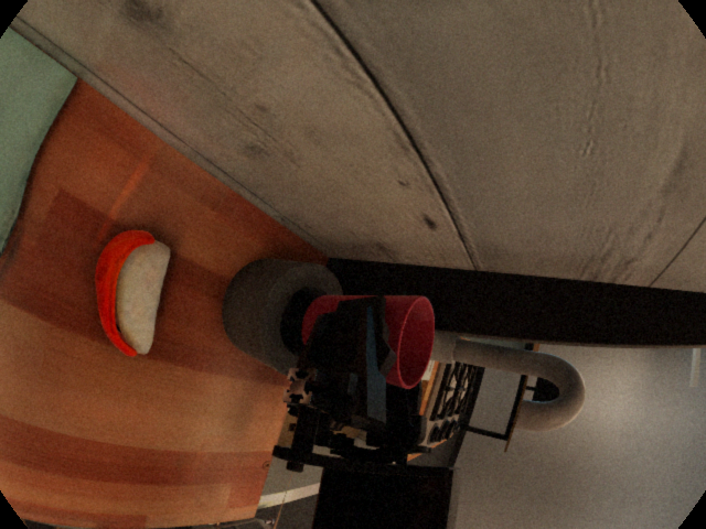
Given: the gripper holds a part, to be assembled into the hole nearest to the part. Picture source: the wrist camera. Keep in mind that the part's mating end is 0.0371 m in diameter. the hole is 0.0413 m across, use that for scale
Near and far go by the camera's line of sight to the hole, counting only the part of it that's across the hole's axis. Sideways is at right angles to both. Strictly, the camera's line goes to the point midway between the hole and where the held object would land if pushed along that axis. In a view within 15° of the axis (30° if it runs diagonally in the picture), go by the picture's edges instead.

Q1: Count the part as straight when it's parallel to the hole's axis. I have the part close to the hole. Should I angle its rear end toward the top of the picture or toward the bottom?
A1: Bottom
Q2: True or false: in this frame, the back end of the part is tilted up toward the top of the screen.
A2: True
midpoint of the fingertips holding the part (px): (383, 328)
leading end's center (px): (323, 326)
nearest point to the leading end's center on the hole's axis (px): (325, 326)
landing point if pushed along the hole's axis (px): (306, 321)
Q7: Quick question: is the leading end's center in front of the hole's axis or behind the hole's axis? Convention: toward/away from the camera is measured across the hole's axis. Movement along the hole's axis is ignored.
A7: in front
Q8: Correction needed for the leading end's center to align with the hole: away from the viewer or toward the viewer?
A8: away
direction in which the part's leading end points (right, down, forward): [-0.82, -0.02, 0.58]
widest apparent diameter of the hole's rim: 72 px
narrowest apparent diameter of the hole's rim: 50 px
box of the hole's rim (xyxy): [280, 285, 332, 356]
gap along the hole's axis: 12.8 mm
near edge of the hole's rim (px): (282, 313)
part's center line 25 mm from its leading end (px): (362, 333)
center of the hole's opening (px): (308, 321)
